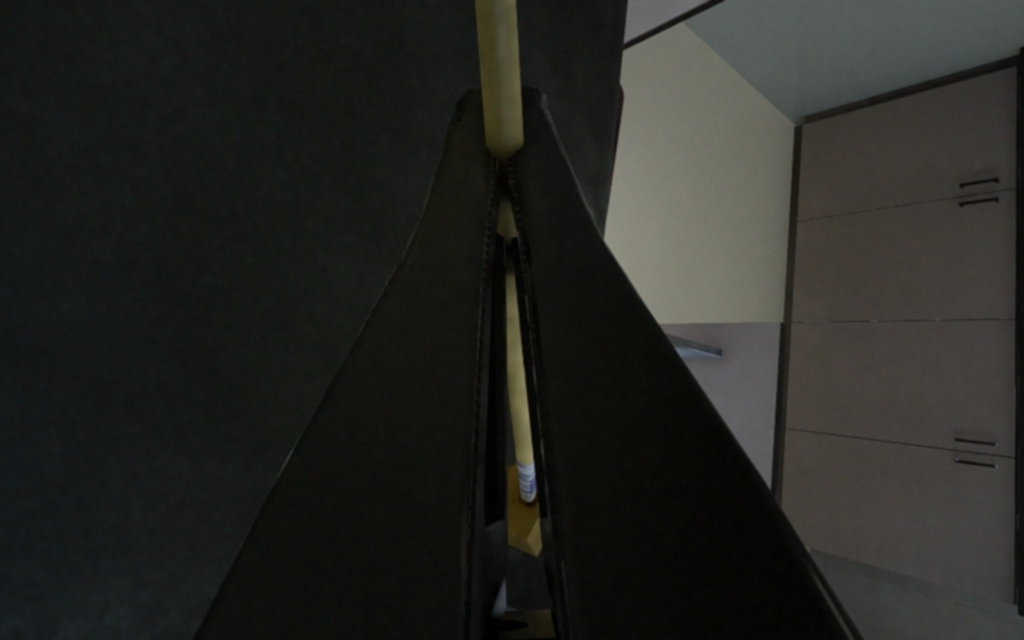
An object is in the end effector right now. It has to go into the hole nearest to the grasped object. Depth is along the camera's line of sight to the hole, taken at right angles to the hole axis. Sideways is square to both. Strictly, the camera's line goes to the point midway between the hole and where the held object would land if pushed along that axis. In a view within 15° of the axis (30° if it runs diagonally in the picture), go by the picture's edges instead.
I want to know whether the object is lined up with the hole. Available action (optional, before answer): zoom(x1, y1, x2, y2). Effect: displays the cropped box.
zoom(470, 440, 570, 540)
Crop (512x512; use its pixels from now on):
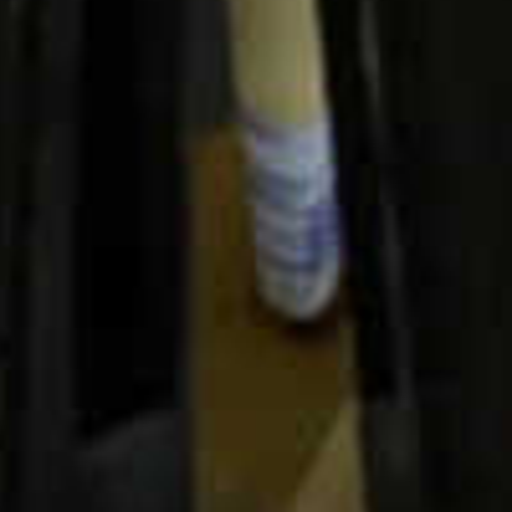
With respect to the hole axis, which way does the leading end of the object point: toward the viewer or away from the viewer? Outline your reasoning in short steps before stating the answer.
Leading end at (298, 280)
50 mm back along its center line: (289, 150)
If it were straight, that would be at (225, 110)
The difference has a component of 61.5 px toward the viewer
At about 12.5 px/mm, that's 61.5 / 12.5 = 4.9 mm
Its tail end leans asin(4.9 / 50) = 6° that way, so its leading end points away from the viewer
Final answer: away
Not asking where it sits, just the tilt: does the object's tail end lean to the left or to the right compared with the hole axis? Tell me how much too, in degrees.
right, 4°
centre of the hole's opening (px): (302, 290)
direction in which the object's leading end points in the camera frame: [0.04, 0.48, 0.88]
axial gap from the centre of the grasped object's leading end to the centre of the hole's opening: 2.6 mm
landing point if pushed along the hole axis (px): (301, 287)
